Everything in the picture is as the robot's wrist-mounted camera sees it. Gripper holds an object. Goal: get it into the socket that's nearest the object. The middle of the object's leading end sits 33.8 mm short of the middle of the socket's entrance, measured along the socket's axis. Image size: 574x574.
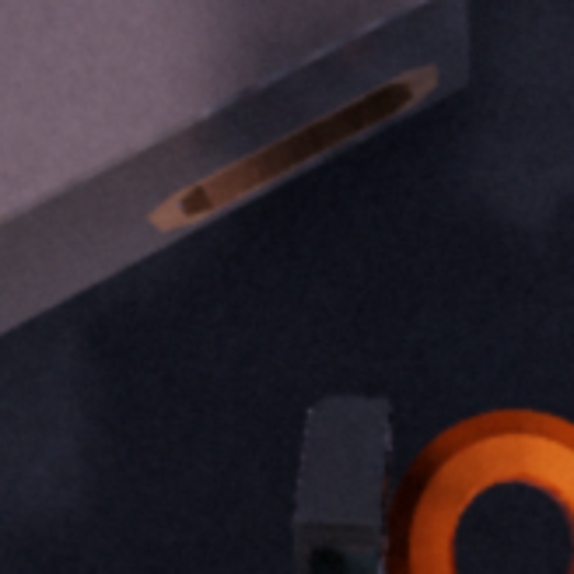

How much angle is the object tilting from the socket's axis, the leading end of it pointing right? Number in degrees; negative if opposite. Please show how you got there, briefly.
Leading end at (453, 427)
10 mm back along its center line: (500, 518)
If it were straight, that would be at (500, 518)
The difference has a component of 0.3 px left
At about 10.04 px/mm, that's 0.3 / 10.04 = 0.0 mm
Its tail end leans asin(0.0 / 10) = 0° that way
Answer: 0
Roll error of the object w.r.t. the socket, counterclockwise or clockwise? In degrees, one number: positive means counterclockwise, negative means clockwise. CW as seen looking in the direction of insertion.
-2
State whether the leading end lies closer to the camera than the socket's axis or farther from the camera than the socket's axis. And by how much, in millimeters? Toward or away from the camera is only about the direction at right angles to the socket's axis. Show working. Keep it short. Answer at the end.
Leading end at (453, 427), socket at (297, 149)
Gap along the axis ≈ 33.8 mm
Pushed straight in, it lands at (303, 140)
Its miss has a component of 5.0 px closer to the camera
Scale that way ≈ 1.99 px/mm
Offset = 5.0 / 1.99 = 2.5 mm
Answer: 2.5 mm closer
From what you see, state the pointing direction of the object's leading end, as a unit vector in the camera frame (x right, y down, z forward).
[-0.47, -0.84, 0.27]
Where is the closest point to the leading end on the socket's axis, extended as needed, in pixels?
(446, 432)
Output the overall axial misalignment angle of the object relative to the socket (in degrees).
0
